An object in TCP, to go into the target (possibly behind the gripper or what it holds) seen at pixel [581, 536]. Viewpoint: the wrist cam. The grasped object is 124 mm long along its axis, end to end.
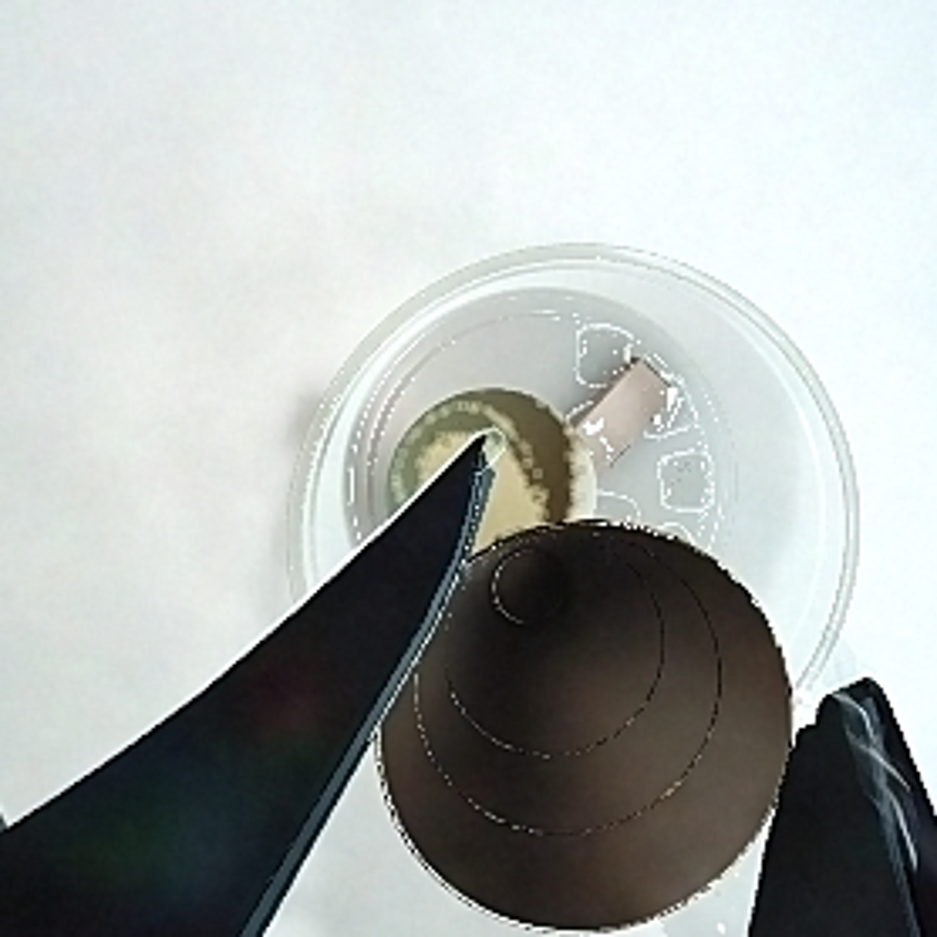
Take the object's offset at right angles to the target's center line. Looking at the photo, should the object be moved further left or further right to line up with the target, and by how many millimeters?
Further right, 24.5 mm
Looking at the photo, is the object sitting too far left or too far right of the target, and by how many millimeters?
Too far left, 24.5 mm
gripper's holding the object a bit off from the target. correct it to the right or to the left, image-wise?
to the right
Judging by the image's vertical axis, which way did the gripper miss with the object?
Up
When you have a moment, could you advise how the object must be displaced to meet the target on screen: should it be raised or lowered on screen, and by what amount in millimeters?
Lowered, 13.3 mm
